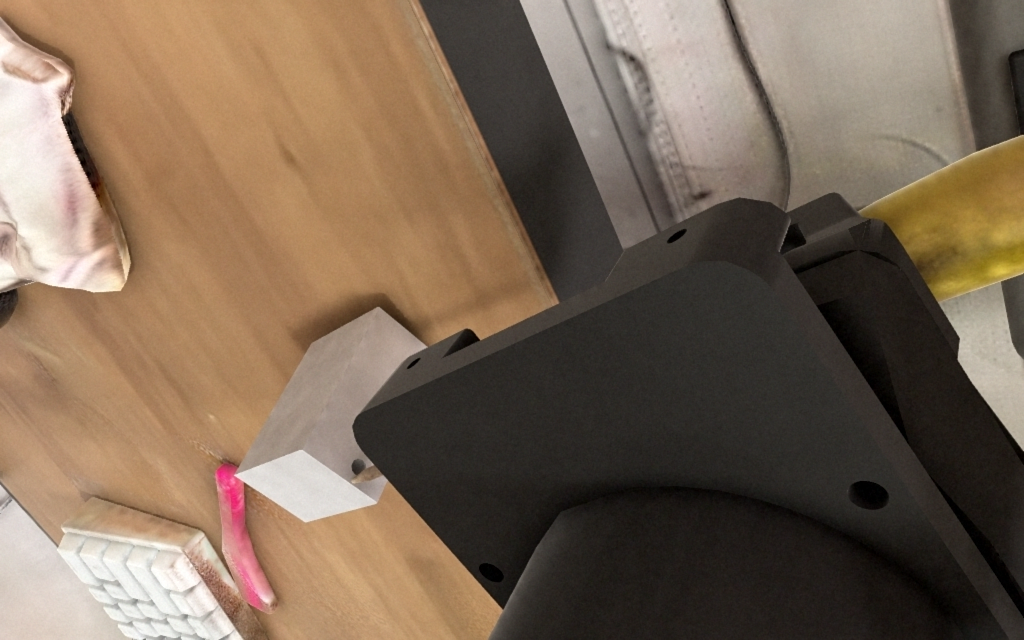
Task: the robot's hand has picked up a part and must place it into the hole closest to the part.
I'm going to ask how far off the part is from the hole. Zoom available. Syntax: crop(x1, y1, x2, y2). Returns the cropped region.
crop(290, 420, 390, 520)
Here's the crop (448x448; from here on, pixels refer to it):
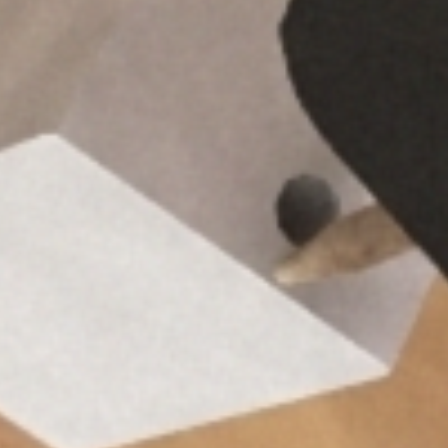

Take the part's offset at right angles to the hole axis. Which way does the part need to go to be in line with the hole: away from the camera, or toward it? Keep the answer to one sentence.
It needs to go away from the camera.
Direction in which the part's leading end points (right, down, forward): [-0.73, 0.37, 0.57]
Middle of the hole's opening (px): (308, 212)
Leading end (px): (283, 273)

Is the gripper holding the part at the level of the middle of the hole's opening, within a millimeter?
Yes
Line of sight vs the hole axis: 34 deg

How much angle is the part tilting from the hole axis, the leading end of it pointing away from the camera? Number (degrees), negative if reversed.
-8

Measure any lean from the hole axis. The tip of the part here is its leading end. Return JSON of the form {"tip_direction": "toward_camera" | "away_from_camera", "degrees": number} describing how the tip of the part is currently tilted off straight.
{"tip_direction": "toward_camera", "degrees": 8}

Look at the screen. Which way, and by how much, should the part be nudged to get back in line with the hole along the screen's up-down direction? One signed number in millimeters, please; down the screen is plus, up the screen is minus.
-4 mm

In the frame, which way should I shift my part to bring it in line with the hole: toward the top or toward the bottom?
top
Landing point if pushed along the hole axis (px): (282, 273)
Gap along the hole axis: 0 mm

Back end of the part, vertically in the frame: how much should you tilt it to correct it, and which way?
4°, down

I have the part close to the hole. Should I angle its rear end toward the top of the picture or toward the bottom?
Bottom
